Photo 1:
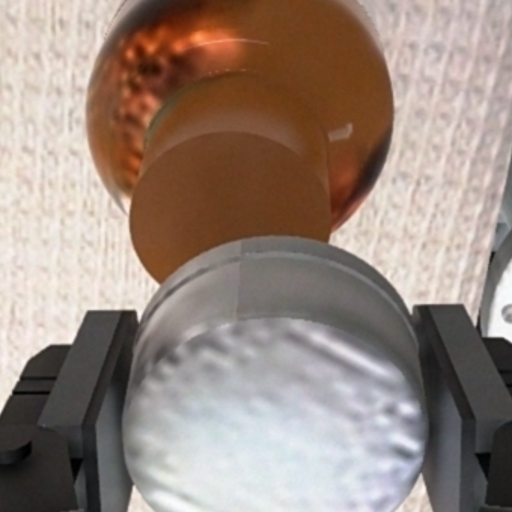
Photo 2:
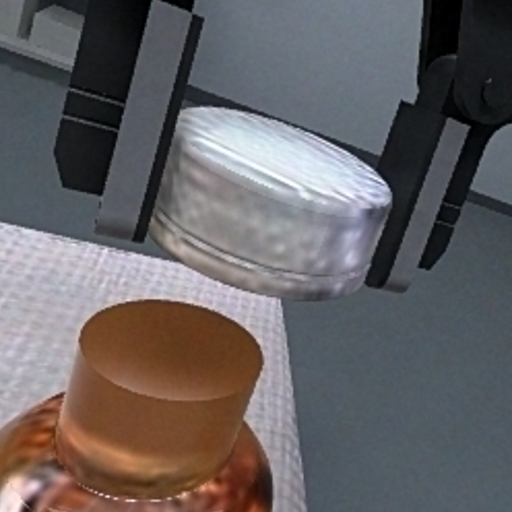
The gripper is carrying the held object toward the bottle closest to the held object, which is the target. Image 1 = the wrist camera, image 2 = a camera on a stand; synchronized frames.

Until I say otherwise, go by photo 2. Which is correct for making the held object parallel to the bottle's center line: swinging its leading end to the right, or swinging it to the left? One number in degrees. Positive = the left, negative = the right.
0

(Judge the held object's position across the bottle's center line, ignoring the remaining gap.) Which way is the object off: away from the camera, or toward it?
toward

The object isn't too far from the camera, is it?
No, it isn't.

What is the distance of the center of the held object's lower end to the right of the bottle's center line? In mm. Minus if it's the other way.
+7.8

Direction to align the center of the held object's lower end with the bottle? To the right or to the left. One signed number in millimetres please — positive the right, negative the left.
-7.8

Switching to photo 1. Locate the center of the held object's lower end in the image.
(275, 359)

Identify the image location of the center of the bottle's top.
(230, 224)

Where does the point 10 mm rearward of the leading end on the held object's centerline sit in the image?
(277, 402)

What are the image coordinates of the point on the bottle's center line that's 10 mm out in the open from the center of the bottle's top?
(229, 254)

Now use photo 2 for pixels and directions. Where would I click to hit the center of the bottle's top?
(178, 346)

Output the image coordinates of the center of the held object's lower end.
(263, 242)

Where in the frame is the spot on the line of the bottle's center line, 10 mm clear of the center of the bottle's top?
(192, 307)

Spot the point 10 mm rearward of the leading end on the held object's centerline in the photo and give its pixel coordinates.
(279, 197)

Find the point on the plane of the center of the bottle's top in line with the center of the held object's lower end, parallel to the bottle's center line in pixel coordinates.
(215, 366)

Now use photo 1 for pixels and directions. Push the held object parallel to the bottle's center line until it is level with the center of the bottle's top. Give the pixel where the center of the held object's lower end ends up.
(271, 253)
